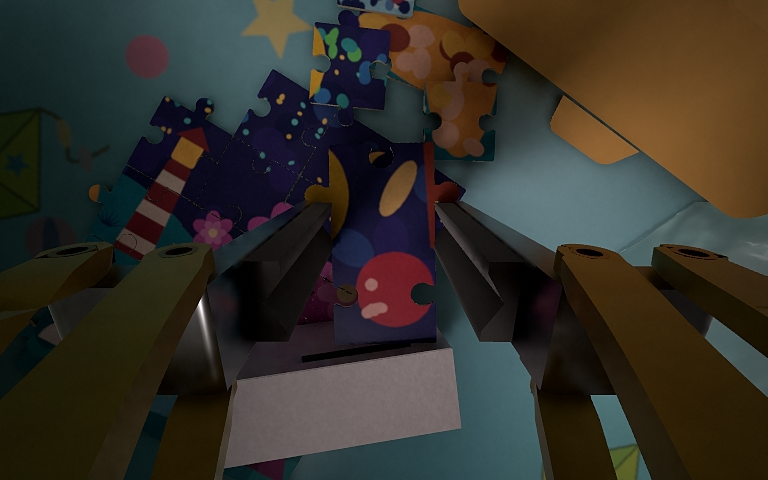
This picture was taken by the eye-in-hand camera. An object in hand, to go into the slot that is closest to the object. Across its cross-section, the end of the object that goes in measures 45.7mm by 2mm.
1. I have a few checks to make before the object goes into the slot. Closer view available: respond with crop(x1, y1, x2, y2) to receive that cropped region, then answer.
crop(190, 110, 560, 480)
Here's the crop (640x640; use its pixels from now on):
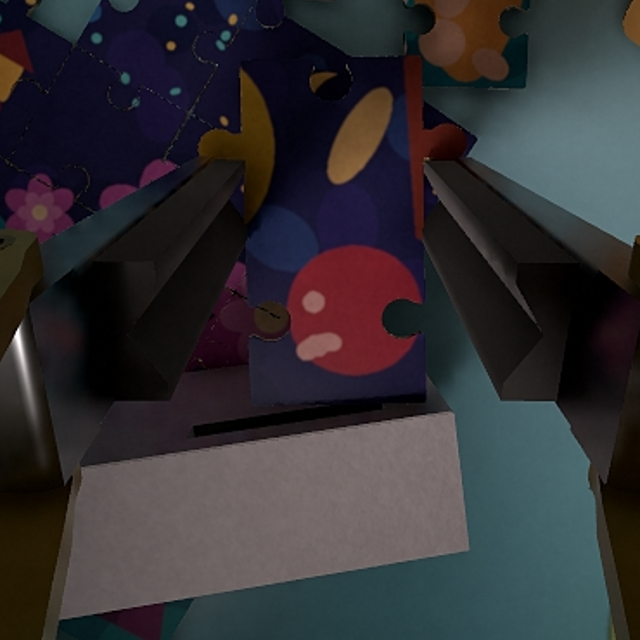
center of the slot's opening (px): [287, 417]
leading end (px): [338, 403]
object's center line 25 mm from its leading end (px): [336, 308]
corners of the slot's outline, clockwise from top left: [192, 425], [381, 397], [385, 408], [186, 438]
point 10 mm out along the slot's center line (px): [282, 380]
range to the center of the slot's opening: 14.2 cm
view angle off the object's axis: 68 deg
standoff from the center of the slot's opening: 2.3 mm
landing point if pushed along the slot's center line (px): [339, 411]
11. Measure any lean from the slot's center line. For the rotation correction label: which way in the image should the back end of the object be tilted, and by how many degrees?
Left, 6°
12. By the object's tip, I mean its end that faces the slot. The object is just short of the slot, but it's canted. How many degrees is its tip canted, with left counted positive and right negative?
+6°
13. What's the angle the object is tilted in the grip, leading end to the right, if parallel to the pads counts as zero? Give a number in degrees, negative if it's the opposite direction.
2
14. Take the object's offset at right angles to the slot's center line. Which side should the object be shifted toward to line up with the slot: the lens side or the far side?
the far side
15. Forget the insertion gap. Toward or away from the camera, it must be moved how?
Away from the camera
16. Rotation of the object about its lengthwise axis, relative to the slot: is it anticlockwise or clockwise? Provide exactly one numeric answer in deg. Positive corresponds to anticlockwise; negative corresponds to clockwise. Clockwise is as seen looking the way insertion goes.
-4
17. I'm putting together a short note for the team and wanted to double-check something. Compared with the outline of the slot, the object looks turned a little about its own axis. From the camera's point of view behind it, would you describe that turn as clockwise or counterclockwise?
Clockwise
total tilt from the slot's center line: 6 deg
